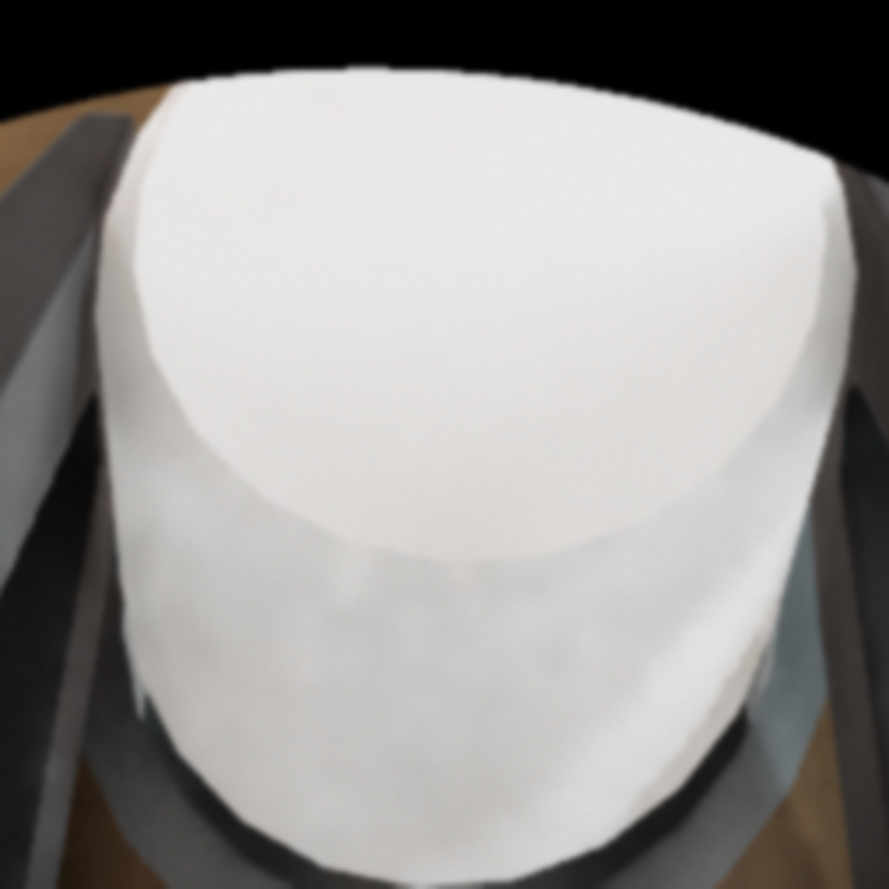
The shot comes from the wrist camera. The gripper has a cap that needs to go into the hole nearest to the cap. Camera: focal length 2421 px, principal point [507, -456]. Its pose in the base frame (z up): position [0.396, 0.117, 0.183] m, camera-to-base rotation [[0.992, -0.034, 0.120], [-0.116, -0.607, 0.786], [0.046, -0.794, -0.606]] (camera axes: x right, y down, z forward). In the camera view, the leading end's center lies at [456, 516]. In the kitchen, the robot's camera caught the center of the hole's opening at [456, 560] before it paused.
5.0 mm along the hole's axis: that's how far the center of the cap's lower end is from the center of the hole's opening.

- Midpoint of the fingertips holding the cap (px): [473, 205]
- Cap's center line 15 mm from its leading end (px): [468, 374]
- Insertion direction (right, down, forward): [-0.05, 0.79, 0.61]
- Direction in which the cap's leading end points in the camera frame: [-0.05, 0.75, 0.66]
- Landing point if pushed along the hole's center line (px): [453, 565]
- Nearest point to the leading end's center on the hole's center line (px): [459, 512]
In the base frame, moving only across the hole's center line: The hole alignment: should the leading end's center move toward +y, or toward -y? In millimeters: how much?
+y, 0.2 mm
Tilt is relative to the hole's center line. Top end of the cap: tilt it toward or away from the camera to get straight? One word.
away
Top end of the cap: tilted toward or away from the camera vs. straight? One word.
toward
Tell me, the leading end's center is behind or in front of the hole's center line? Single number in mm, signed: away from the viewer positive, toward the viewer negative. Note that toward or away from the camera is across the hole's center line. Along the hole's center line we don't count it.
-0.3
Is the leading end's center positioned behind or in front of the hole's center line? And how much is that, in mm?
In front, 0.3 mm
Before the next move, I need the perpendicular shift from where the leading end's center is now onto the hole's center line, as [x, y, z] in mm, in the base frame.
[0.2, 0.2, 0.0]
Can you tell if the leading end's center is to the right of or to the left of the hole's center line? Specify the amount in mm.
Left, 0.1 mm
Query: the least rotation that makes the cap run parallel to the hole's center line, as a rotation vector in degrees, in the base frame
[-4, 0, 0]
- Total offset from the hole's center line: 0.3 mm
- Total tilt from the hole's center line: 4.3°
